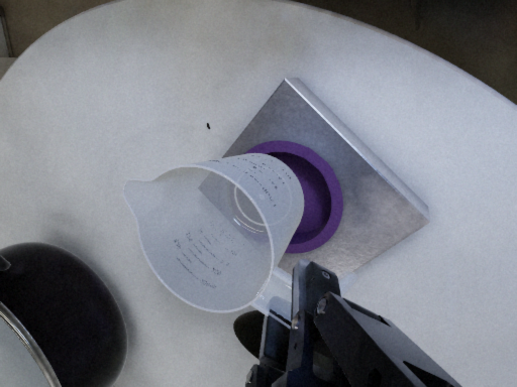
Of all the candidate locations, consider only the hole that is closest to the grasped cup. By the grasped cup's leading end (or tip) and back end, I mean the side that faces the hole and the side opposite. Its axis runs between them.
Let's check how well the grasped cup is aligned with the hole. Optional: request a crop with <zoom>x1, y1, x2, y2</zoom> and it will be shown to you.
<zoom>140, 60, 380, 300</zoom>
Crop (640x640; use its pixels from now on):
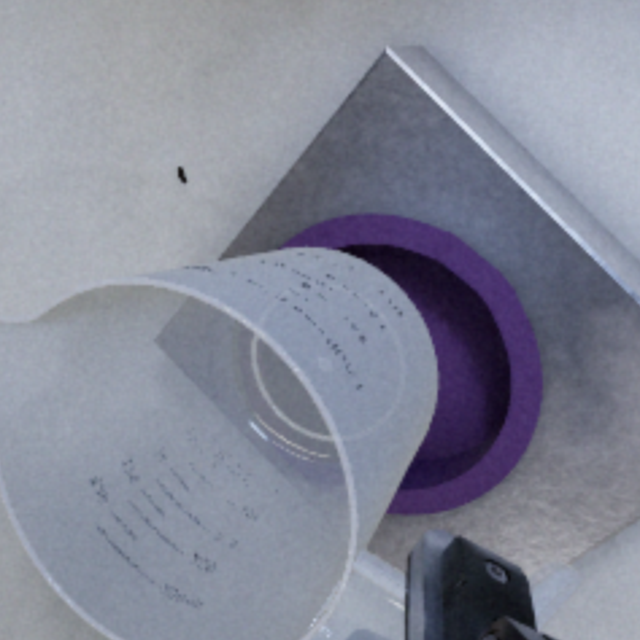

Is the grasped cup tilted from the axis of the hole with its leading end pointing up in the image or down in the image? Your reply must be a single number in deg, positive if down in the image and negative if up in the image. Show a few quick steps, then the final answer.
Leading end at (326, 363)
50 mm back along its center line: (243, 424)
If it were straight, that would be at (240, 435)
The difference has a component of 11.5 px up in the image
At about 3.93 px/mm, that's 11.5 / 3.93 = 2.9 mm
Its back end leans asin(2.9 / 50) = 3° that way, so its leading end points down in the image
Final answer: 3

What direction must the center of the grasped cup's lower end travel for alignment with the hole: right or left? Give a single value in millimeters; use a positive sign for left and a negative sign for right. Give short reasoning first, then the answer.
Leading end at (326, 363), hole at (379, 373)
Gap along the axis ≈ 5.7 mm
Pushed straight in, it lands at (334, 356)
Its miss has a component of 46.0 px left
Scale that way ≈ 3.33 px/mm
Offset = 46.0 / 3.33 = 13.8 mm
Final answer: -13.8

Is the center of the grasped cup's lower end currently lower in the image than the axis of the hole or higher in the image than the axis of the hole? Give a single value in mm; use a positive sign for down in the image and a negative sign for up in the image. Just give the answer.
-2.8

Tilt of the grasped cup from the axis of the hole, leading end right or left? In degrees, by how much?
left, 1°
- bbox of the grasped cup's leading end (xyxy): [229, 253, 433, 465]
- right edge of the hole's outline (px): (513, 394)
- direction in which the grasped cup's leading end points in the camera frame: [0.39, -0.27, 0.88]
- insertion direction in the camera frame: [0.41, -0.32, 0.85]
